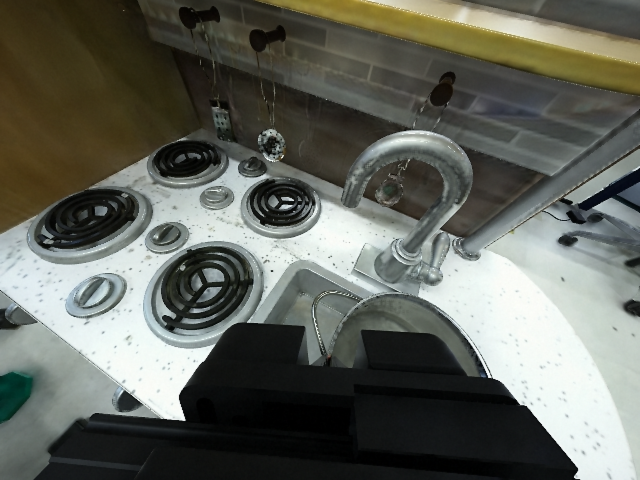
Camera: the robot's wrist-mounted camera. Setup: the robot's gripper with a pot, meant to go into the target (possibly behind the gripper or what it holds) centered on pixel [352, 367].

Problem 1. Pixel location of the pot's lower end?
(378, 378)
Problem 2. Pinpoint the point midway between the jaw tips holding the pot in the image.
(328, 361)
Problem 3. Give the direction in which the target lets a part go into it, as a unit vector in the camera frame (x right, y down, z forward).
[-0.11, 0.55, 0.83]
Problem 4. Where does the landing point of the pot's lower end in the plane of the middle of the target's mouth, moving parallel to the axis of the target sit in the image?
(367, 377)
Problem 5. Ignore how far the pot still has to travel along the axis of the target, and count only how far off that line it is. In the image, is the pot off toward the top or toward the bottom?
Bottom
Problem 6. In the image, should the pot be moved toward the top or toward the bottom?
Top
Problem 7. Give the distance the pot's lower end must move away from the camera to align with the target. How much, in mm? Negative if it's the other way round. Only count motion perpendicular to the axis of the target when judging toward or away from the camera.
-15
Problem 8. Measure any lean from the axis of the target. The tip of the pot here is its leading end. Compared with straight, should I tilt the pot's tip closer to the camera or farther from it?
Farther from the camera.
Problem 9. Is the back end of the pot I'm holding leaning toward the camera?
No.
